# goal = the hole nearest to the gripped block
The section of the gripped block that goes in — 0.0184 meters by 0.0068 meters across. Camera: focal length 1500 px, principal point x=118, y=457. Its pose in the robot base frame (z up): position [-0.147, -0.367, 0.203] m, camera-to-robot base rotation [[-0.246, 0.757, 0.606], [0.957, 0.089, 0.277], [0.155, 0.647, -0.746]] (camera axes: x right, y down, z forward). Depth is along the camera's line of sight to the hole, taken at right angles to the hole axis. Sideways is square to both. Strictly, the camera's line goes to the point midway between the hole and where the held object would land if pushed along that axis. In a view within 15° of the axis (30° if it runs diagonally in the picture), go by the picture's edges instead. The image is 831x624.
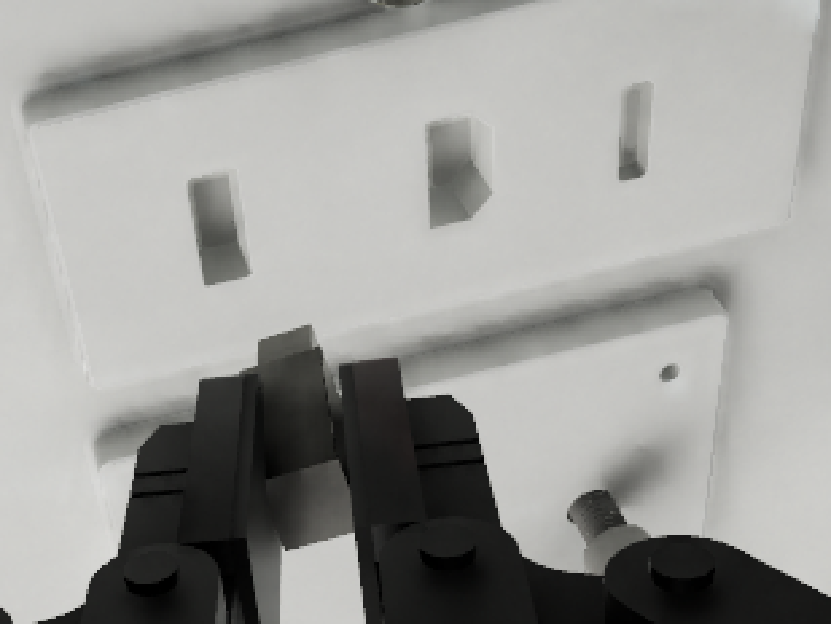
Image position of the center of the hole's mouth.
x=220, y=229
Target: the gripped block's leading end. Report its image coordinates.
x=309, y=394
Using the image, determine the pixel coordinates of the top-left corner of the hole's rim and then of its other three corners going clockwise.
x=186, y=180, x=236, y=168, x=252, y=275, x=204, y=287
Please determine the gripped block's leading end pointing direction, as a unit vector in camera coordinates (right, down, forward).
[0.10, -0.52, 0.85]
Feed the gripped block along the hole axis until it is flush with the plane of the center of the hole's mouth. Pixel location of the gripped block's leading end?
x=228, y=195
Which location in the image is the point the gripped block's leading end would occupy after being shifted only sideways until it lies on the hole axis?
x=298, y=430
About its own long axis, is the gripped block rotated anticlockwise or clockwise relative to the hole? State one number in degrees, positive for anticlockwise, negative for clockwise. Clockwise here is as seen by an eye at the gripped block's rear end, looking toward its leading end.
12.2
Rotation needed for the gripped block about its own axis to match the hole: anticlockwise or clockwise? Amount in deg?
12.2° clockwise
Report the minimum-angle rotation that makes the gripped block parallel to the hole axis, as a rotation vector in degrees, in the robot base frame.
[-17, 6, 0]
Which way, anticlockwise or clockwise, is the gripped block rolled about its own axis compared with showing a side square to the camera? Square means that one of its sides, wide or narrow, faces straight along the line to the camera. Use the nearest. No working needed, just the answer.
Anticlockwise
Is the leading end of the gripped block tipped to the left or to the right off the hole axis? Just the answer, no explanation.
Right
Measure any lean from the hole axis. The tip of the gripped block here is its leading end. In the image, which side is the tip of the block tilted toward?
Right
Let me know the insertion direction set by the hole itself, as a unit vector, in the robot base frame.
[0.00, 0.00, -1.00]
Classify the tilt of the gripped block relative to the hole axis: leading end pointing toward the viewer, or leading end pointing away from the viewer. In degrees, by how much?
14.4° away
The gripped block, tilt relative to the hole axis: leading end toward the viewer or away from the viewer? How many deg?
14.4° away
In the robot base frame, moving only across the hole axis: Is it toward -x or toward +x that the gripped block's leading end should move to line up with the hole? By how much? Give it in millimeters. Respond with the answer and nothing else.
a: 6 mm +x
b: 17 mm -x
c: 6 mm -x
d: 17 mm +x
a
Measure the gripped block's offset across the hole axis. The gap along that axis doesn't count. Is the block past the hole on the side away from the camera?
No
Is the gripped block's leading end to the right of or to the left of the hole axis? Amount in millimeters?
3 mm right
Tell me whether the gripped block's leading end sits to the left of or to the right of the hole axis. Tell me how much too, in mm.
3 mm right
